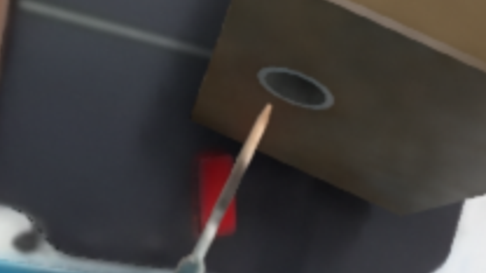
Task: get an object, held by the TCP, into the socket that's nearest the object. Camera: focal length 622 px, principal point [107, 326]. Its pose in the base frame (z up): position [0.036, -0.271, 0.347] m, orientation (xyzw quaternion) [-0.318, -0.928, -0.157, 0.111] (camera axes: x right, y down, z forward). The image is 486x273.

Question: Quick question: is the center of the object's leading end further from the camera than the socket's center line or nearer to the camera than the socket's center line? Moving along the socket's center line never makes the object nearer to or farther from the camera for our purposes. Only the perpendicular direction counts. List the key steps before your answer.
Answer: Leading end at [270, 104], socket at [295, 88]
Gap along the axis ≈ 4.8 mm
Pushed straight in, it lands at [284, 72]
Its miss has a component of 11.1 px nearer to the camera
Scale that way ≈ 2.79 px/mm
Offset = 11.1 / 2.79 = 4.0 mm
Final answer: nearer

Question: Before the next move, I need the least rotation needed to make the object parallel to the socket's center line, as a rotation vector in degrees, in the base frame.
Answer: [2, -3, -2]

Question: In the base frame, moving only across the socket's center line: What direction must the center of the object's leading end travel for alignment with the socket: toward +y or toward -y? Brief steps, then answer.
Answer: Move to the right ≈ 2.3 mm, along [-0.42, 0.78, 0.46]
Move further from the camera ≈ 4.0 mm, along [-0.22, 0.40, -0.89]
y: 2.3 × 0.78 + 4.0 × 0.4 = 3.4 mm
Final answer: +y

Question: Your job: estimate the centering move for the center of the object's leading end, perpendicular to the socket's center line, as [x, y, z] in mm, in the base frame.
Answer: [-1.8, 3.4, -2.5]

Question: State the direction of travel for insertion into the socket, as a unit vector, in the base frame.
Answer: [-0.88, -0.47, 0.00]

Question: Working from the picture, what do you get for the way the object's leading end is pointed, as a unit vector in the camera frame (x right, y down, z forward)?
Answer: [0.41, -0.90, -0.15]

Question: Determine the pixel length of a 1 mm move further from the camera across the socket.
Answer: 2.7

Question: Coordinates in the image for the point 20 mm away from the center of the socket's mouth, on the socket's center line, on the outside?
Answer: [235, 214]

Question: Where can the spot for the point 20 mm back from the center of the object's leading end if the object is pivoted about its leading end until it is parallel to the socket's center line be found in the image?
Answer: [209, 234]

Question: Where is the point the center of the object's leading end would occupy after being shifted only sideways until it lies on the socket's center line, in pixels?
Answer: [280, 119]
